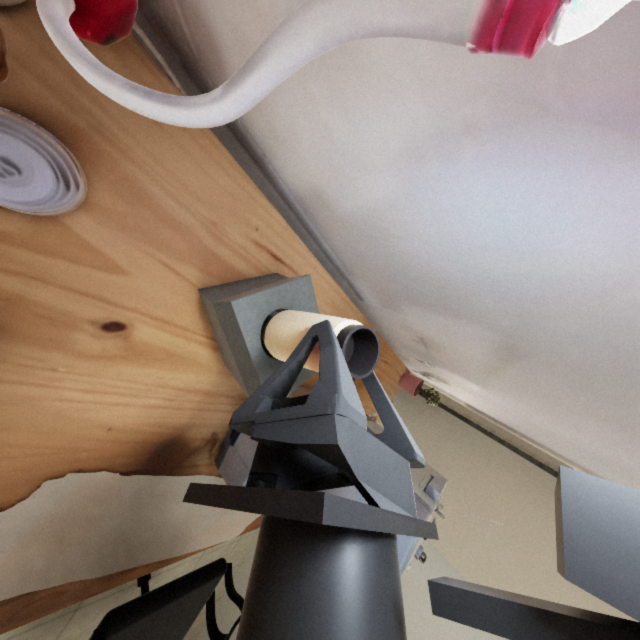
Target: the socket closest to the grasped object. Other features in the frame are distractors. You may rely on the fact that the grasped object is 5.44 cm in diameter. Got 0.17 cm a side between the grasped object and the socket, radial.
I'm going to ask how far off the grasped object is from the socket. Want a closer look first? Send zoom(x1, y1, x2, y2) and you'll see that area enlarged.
zoom(210, 200, 450, 440)
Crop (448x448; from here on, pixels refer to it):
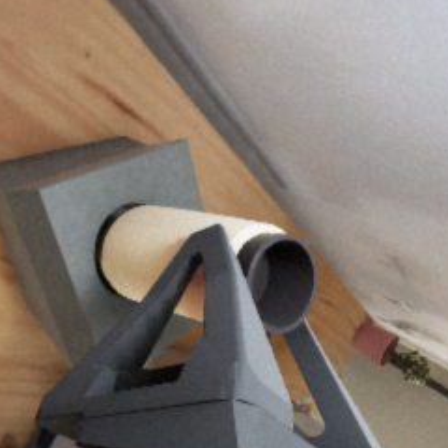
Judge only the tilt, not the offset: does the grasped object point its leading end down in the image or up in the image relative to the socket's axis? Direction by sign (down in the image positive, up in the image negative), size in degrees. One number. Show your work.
Leading end at (143, 251)
50 mm back along its center line: (188, 262)
If it were straight, that would be at (207, 259)
The difference has a component of 4.8 px down in the image
At about 2.04 px/mm, that's 4.8 / 2.04 = 2.4 mm
Its back end leans asin(2.4 / 50) = 3° that way, so its leading end points up in the image
Answer: -3
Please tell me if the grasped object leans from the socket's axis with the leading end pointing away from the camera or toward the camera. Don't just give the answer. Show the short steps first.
If it were straight, the grasped object would be seen about 40° from end-on
It's seen about 26° from end-on
Its back end leans 40 - 26 = 14° toward the camera, so its leading end points away from the camera
Answer: Away
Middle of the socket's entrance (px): (135, 250)
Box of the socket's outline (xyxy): [94, 202, 170, 299]
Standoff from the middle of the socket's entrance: 8.5 mm
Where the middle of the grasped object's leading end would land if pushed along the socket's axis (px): (134, 250)
